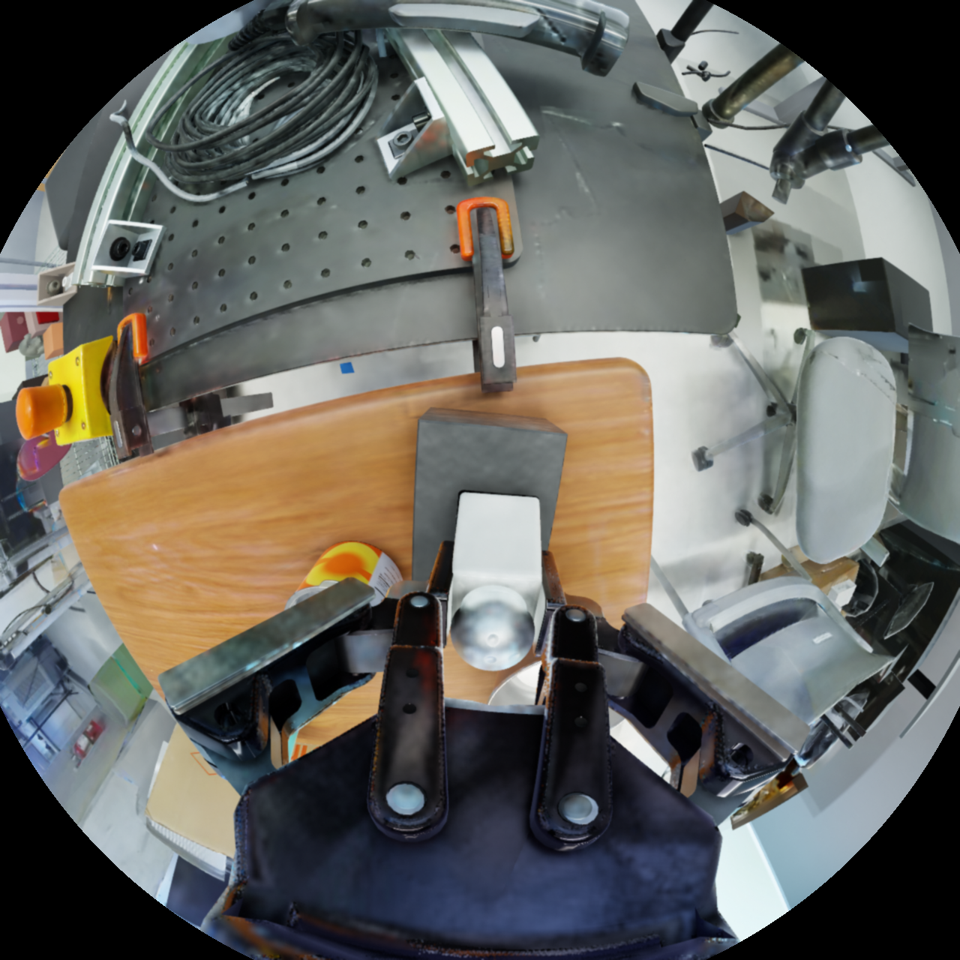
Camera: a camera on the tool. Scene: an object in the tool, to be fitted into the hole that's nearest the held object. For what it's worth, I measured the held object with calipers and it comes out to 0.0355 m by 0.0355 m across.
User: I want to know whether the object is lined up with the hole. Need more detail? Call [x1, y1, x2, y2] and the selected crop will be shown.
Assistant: [350, 440, 660, 750]
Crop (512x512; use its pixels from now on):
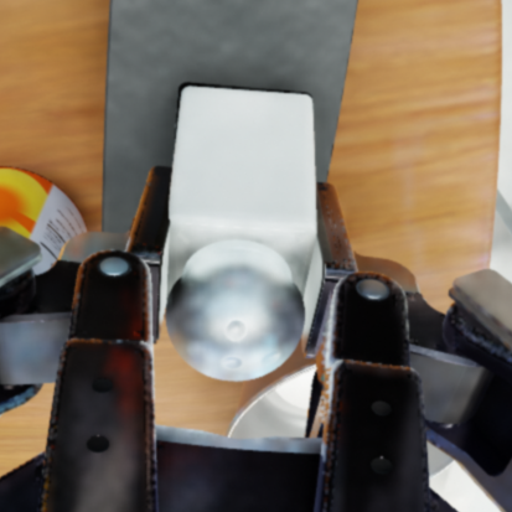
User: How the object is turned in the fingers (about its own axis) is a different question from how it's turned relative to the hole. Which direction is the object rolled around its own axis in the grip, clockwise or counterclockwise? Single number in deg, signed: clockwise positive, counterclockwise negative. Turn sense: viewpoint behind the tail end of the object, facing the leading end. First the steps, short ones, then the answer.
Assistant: Across its leading end, its midline runs from [180, 141] to [305, 150]
Square in the fingers, that would run from [180, 140] to [305, 152]
So it's rolled about 2° counterclockwise
Final answer: -2
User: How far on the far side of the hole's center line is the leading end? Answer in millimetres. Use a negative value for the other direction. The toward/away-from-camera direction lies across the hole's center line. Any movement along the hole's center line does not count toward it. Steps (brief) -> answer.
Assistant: Leading end at [243, 146], hole at [239, 148]
Gap along the axis ≈ 3.8 mm
Pushed straight in, it lands at [242, 140]
Its miss has a component of 7.6 px towards the camera
Scale that way ≈ 3.14 px/mm
Offset = 7.6 / 3.14 = 2.4 mm
Final answer: -2.4
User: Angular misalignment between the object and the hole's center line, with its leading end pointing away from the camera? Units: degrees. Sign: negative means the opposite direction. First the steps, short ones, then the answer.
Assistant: If it were straight, the object would be seen about 25° from end-on
It's seen about 29° from end-on
Its tail end leans 29 - 25 = 4° away from the camera, so its leading end points towards the camera
Final answer: -4
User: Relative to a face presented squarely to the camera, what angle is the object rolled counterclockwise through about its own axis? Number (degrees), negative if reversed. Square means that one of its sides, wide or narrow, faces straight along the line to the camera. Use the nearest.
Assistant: -2
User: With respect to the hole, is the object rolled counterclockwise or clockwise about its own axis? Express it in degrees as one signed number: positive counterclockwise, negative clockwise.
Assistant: +3
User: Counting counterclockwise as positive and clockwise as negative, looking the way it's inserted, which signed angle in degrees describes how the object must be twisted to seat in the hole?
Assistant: -3°
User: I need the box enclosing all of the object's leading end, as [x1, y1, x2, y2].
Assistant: [178, 83, 313, 202]
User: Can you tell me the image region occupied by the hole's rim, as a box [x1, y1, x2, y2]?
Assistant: [169, 81, 313, 208]
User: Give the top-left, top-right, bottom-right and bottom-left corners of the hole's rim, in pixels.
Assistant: [178, 81], [313, 92], [294, 208], [169, 200]
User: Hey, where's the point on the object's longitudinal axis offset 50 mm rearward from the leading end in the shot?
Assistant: [237, 259]
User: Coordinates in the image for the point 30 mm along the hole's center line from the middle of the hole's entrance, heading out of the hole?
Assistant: [247, 201]
